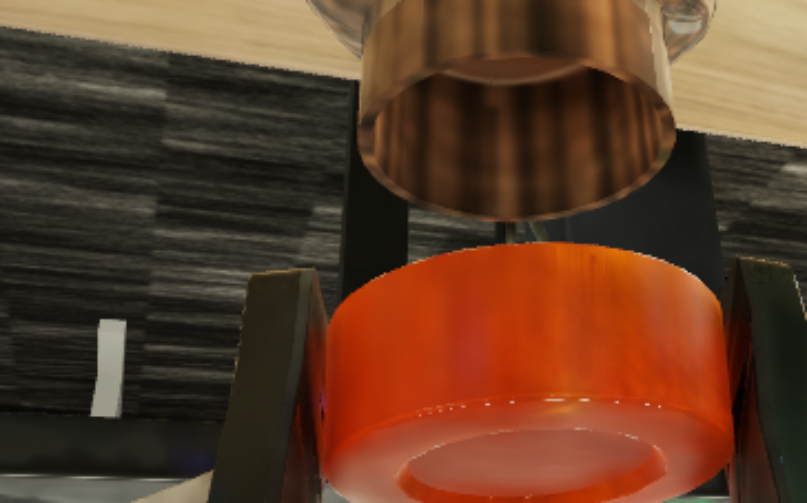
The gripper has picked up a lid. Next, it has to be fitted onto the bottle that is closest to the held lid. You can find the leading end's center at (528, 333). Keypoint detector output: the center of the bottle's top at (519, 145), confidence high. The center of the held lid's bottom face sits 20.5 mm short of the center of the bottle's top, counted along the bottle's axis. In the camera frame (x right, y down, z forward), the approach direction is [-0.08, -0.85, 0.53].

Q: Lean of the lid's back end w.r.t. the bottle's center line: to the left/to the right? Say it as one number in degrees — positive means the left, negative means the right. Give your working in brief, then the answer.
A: Leading end at (528, 333)
10 mm back along its center line: (531, 418)
If it were straight, that would be at (530, 418)
The difference has a component of 0.2 px to the right
At about 9.2 px/mm, that's 0.2 / 9.2 = 0.0 mm
Its back end leans asin(0.0 / 10) = 0° that way
Final answer: 0
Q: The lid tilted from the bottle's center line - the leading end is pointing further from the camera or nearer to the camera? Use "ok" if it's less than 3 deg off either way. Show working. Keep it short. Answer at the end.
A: Leading end at (528, 333)
10 mm back along its center line: (531, 418)
If it were straight, that would be at (530, 418)
The difference has a component of 0.2 px nearer to the camera
At about 3.11 px/mm, that's 0.2 / 3.11 = 0.1 mm
Its back end leans asin(0.1 / 10) = 1° that way, so its leading end points further from the camera
Final answer: ok
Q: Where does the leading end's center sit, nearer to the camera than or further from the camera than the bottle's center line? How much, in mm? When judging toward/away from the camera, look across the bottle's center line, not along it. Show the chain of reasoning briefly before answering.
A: Leading end at (528, 333), bottle at (519, 145)
Gap along the axis ≈ 20.5 mm
Pushed straight on, it lands at (522, 179)
Its miss has a component of 33.9 px further from the camera
Scale that way ≈ 4.37 px/mm
Offset = 33.9 / 4.37 = 7.8 mm
Final answer: further, 7.8 mm
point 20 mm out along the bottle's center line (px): (524, 300)
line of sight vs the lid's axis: 66 deg
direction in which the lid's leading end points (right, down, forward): [-0.08, -0.84, 0.53]
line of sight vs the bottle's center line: 57 deg
